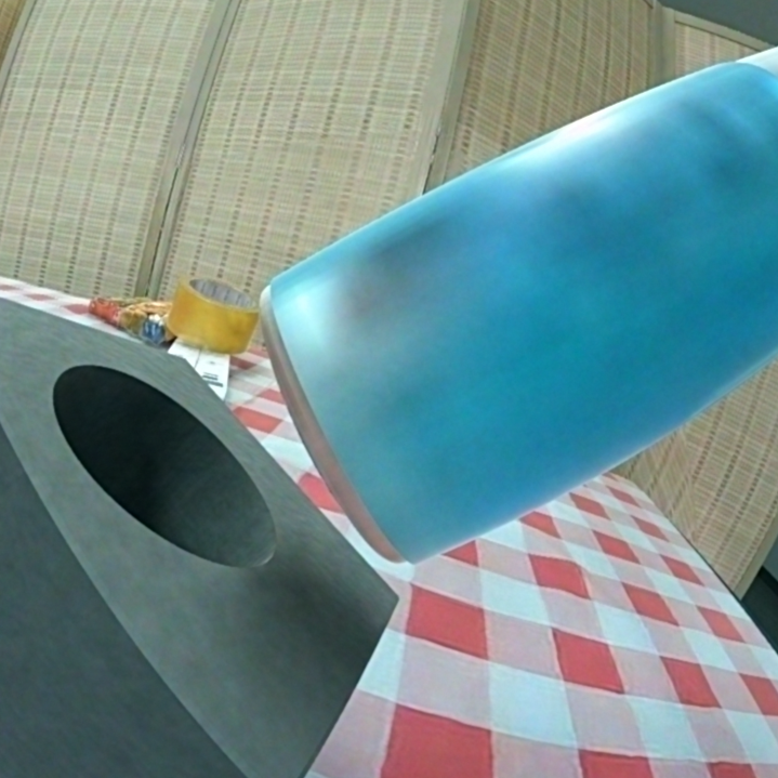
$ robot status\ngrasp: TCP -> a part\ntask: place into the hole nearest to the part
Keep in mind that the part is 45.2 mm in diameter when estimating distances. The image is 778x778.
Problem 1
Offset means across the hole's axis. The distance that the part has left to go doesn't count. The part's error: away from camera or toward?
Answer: Toward the camera.
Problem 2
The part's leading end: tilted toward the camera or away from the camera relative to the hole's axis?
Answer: away
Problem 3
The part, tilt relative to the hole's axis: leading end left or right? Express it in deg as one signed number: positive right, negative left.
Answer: -19
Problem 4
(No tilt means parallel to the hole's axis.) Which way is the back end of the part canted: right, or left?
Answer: It's canted right.
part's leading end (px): [331, 426]
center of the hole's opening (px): [173, 455]
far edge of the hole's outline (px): [210, 430]
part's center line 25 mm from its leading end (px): [485, 347]
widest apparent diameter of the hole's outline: 278 px
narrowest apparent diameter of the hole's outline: 116 px
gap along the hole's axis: 22.3 mm
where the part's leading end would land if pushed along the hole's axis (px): [232, 527]
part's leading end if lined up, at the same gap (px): [261, 356]
